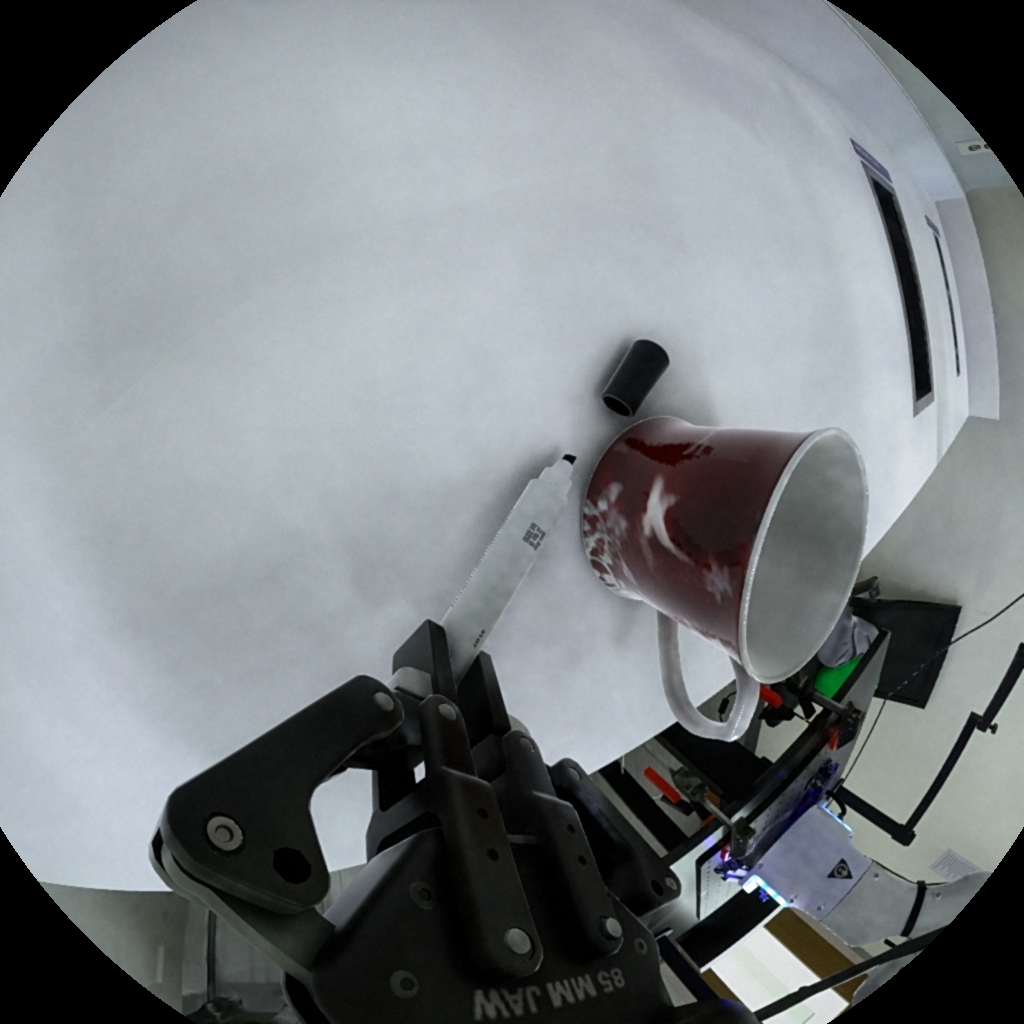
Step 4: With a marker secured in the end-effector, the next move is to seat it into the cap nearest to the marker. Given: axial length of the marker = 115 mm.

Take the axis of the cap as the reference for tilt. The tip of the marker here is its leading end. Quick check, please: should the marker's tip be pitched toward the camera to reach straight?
Yes

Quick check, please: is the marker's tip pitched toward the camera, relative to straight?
No

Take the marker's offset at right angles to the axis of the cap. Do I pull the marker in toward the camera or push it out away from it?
Push it out away from the camera, 4.3 mm.

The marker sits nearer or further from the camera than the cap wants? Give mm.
Nearer, 4.3 mm.

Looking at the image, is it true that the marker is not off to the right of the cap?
Yes

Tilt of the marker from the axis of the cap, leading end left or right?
Left

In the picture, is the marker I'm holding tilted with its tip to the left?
Yes
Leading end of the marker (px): (572, 454)
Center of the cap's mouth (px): (617, 405)
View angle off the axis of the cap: 67.2 degrees
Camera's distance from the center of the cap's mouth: 18.0 cm
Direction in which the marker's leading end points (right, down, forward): [0.51, -0.80, 0.31]
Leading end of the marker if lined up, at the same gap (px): (578, 461)
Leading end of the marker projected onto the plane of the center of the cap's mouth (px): (612, 397)
